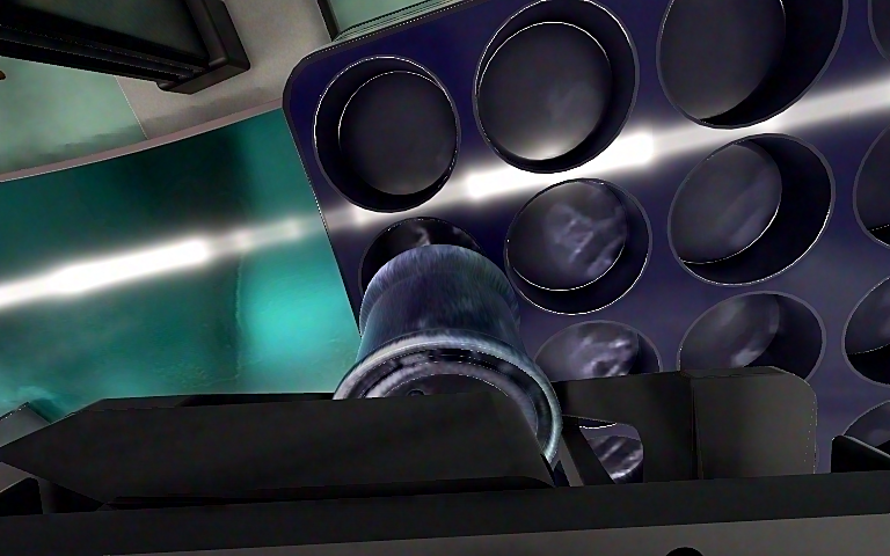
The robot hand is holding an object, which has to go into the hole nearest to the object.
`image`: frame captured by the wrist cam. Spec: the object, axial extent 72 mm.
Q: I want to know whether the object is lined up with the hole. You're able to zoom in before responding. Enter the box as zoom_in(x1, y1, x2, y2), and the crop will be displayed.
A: zoom_in(280, 100, 640, 460)
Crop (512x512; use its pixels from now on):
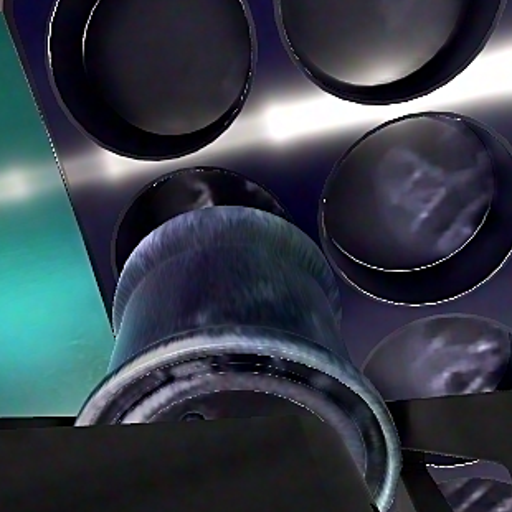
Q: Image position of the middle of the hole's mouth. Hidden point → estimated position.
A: [205, 259]
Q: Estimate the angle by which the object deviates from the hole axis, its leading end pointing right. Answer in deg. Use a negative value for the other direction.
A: -9
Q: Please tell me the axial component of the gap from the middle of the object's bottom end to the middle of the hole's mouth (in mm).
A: 42 mm
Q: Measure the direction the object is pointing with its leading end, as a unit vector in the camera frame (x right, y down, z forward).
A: [-0.03, -0.45, 0.89]
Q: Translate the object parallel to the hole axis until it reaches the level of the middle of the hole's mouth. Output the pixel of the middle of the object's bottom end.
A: [238, 260]
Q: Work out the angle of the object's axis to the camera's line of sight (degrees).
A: 32 deg
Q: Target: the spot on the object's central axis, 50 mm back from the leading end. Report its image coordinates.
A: [231, 410]
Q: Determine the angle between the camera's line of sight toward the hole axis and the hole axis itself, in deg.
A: 22 deg
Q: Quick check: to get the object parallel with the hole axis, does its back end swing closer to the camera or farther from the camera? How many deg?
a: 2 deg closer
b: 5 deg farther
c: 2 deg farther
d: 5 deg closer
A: d
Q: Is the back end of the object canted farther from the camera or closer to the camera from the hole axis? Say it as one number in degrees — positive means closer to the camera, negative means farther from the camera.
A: -5
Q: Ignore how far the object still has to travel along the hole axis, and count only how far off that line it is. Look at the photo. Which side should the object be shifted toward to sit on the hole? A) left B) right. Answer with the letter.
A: A
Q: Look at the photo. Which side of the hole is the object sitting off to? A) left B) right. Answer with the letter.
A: B
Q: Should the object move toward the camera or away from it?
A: away
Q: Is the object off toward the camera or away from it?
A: toward
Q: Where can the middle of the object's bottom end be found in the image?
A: [226, 304]
